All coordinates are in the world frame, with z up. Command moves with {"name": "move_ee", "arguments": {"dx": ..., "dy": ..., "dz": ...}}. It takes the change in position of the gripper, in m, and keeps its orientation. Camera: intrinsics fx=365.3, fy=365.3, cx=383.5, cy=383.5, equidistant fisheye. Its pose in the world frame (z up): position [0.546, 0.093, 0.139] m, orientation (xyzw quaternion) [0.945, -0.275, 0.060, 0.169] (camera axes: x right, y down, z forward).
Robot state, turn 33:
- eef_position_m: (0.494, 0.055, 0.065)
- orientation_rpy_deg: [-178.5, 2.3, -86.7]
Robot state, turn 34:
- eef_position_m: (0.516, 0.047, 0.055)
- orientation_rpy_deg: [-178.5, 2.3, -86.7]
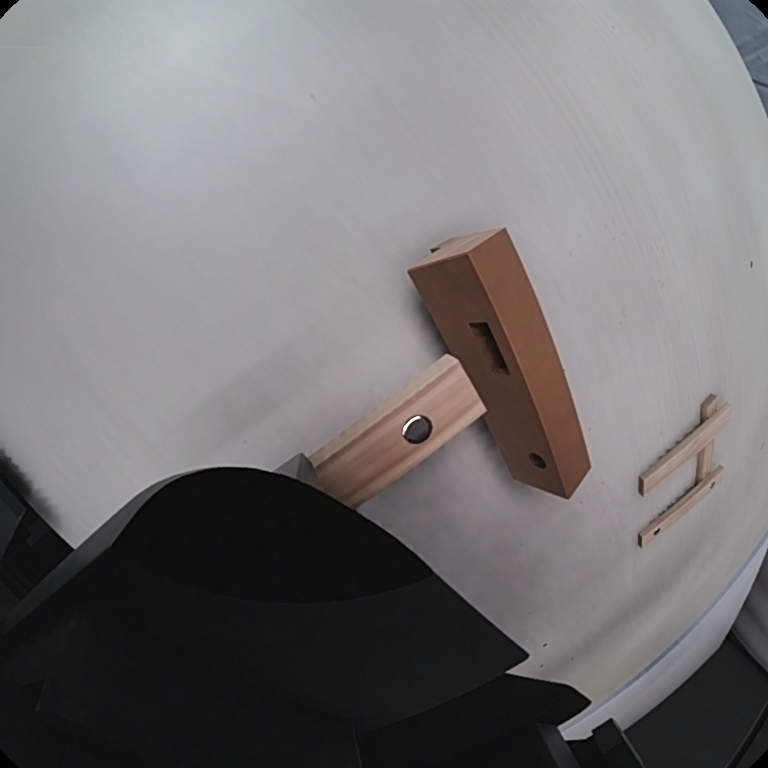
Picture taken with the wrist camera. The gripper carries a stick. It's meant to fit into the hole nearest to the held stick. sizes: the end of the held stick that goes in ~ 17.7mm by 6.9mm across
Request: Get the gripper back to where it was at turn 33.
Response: {"name": "move_ee", "arguments": {"dx": -0.022, "dy": 0.008, "dz": 0.010}}

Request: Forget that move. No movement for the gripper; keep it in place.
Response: {"name": "move_ee", "arguments": {"dx": 0.000, "dy": 0.000, "dz": 0.000}}

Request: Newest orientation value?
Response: [-178.5, 2.3, -86.7]

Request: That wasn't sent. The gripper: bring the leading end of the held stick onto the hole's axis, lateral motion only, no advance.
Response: {"name": "move_ee", "arguments": {"dx": -0.003, "dy": -0.003, "dz": -0.009}}
